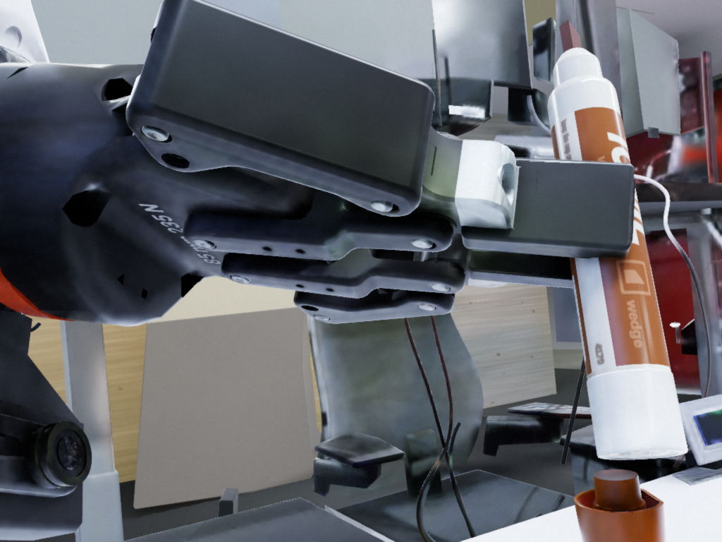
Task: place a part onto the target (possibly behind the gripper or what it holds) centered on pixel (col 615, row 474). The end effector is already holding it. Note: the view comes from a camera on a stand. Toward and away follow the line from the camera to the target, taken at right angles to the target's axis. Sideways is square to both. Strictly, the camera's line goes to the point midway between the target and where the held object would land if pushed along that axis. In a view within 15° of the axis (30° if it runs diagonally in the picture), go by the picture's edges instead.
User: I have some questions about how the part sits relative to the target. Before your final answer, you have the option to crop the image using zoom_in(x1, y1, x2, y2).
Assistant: zoom_in(502, 290, 722, 510)
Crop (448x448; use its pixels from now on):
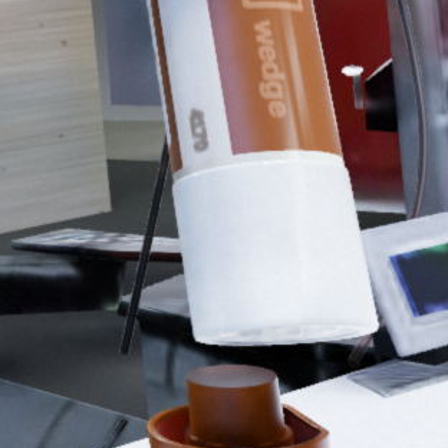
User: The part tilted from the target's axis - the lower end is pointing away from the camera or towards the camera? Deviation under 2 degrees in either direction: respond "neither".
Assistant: towards
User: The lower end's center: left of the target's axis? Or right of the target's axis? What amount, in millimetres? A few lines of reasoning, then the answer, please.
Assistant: Lower end at [284, 336], target at [230, 375]
Gap along the axis ≈ 5.1 mm
Pushed straight on, it lands at [291, 385]
Its miss has a component of 58.8 px right
Scale that way ≈ 10.17 px/mm
Offset = 58.8 / 10.17 = 5.8 mm
Answer: right, 5.8 mm
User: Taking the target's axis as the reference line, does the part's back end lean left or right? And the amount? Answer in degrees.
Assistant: left, 2 degrees
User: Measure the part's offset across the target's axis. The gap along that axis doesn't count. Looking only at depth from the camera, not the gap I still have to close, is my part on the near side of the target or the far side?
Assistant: It's on the near side.
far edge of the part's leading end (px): [285, 344]
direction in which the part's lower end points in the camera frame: [0.02, 0.93, -0.37]
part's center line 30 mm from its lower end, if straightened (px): [249, 47]
